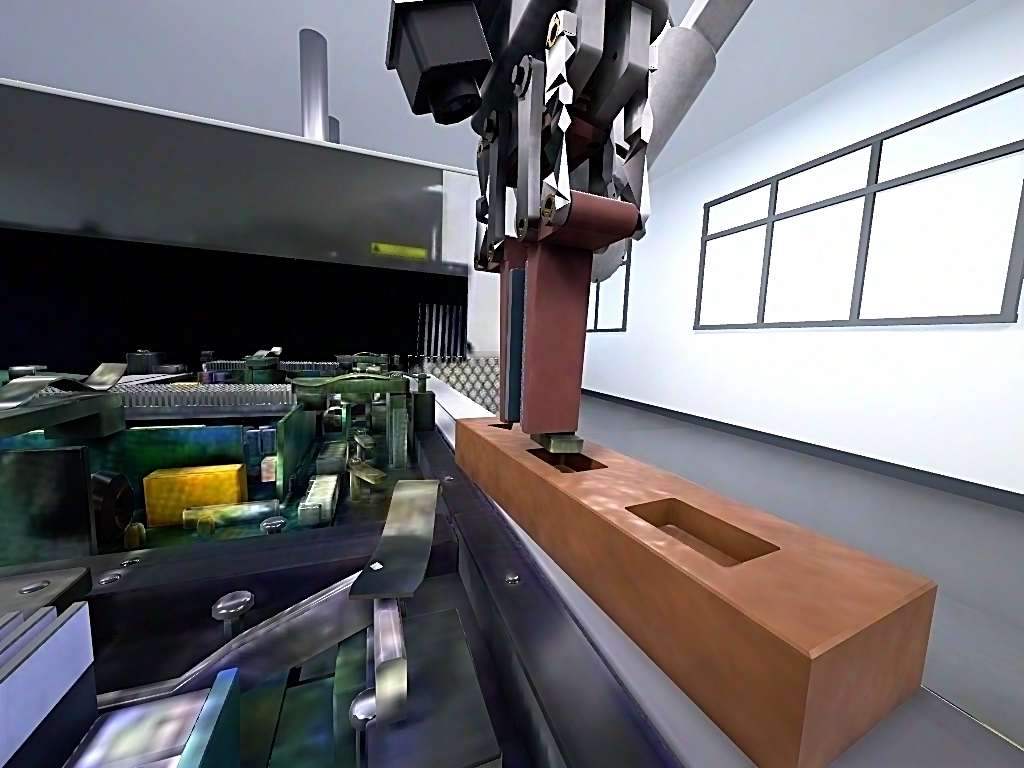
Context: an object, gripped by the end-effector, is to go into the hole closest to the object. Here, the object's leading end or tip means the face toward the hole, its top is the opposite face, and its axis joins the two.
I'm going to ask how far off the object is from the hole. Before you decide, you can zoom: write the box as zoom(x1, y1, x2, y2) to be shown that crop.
zoom(480, 370, 630, 520)
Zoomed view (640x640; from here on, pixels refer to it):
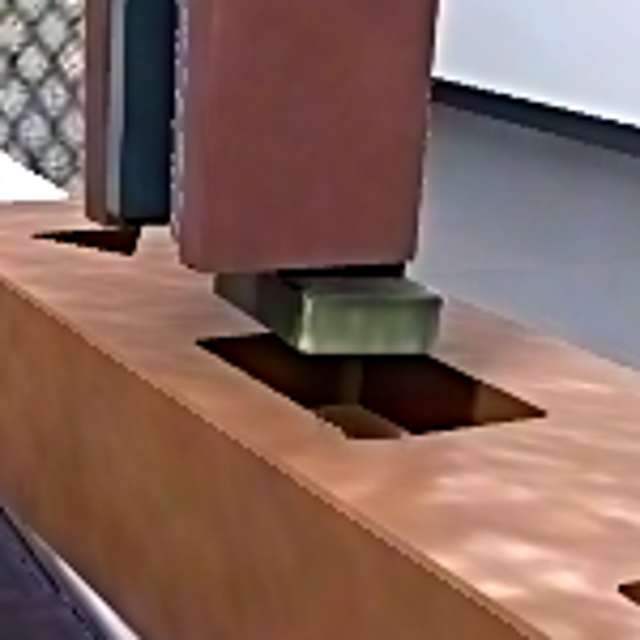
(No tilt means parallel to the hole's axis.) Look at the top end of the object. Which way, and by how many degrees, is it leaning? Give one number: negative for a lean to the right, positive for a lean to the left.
-2°
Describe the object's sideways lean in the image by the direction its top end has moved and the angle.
Right, 2°
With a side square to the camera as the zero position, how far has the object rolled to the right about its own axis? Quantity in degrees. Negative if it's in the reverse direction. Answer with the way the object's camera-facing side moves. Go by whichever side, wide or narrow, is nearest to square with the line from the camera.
24
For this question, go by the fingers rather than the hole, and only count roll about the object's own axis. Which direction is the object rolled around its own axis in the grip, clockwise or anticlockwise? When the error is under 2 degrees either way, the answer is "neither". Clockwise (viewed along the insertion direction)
Clockwise
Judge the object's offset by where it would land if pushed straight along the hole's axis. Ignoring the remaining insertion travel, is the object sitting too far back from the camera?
Yes.
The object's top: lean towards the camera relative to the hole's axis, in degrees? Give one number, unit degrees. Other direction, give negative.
-3
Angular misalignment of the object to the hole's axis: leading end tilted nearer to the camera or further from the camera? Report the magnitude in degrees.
Nearer, 3 degrees
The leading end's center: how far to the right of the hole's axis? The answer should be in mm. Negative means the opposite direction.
-4
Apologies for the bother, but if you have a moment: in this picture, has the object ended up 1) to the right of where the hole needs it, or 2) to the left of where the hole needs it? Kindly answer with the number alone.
2
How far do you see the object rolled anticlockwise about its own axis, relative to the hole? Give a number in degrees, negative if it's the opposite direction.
-9
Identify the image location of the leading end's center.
(319, 320)
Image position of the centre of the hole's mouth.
(361, 375)
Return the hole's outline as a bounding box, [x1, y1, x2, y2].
[190, 323, 555, 442]
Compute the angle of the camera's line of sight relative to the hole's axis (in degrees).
73 degrees
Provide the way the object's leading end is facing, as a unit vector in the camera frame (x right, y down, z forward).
[-0.08, 0.99, 0.06]
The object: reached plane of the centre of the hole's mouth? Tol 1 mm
No
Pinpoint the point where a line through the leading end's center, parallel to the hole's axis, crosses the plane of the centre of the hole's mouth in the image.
(317, 356)
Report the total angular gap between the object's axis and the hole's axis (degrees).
4 degrees
